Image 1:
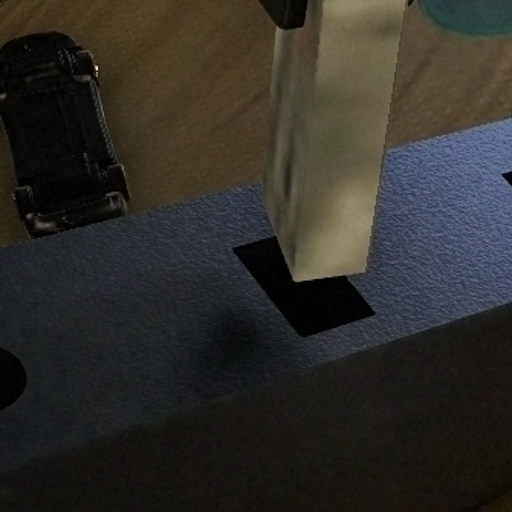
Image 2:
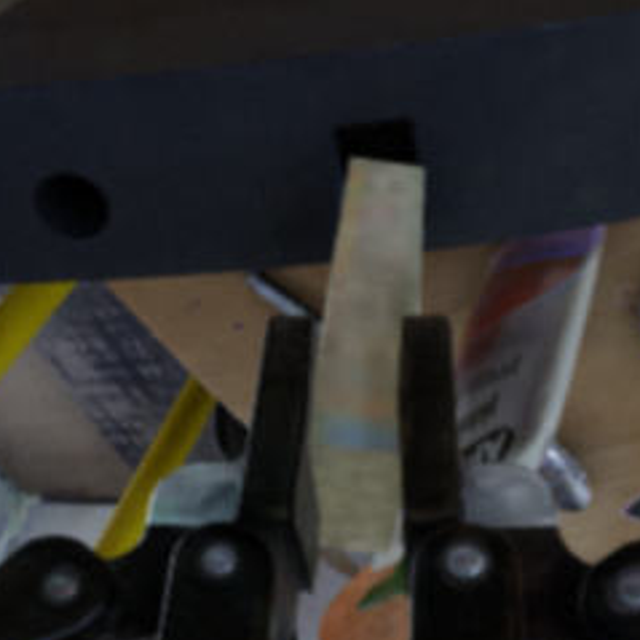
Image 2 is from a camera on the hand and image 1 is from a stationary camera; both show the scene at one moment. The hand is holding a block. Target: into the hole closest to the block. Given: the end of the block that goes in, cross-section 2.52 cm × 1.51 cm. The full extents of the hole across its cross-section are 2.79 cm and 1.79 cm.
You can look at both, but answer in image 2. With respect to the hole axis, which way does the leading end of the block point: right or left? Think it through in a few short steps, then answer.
Leading end at (378, 211)
50 mm back along its center line: (359, 382)
If it were straight, that would be at (387, 382)
The difference has a component of 28.0 px left
At about 6.23 px/mm, that's 28.0 / 6.23 = 4.5 mm
Its rear end leans asin(4.5 / 50) = 5° that way, so its leading end points right
So: Right
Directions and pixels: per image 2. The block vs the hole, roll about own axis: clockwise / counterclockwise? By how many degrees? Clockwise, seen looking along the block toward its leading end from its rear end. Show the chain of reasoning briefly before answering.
Across its leading end, its midline runs from (342, 206) to (415, 216)
Matched to the hole, that would run from (342, 214) to (415, 208)
So it's rolled about 15° clockwise
So: Clockwise, 15°
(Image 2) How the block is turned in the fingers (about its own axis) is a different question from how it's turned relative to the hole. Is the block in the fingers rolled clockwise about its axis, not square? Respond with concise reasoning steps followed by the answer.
Across its leading end, its midline runs from (342, 206) to (415, 216)
Square in the fingers, that would run from (342, 211) to (415, 211)
So it's rolled about 10° clockwise
So: Yes
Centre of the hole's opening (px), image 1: (303, 281)
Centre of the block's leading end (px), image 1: (313, 234)
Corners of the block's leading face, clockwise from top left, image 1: (260, 197), (332, 188), (368, 273), (293, 283)
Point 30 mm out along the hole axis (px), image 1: (328, 166)
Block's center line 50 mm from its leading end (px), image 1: (335, 28)
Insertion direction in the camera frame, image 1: [-0.23, 0.72, 0.66]
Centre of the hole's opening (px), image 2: (377, 178)
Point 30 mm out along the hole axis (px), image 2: (381, 262)
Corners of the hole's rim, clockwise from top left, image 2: (326, 128), (411, 117), (425, 224), (346, 234)
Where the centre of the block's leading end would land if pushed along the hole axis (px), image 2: (377, 178)
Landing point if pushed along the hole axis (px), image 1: (303, 281)
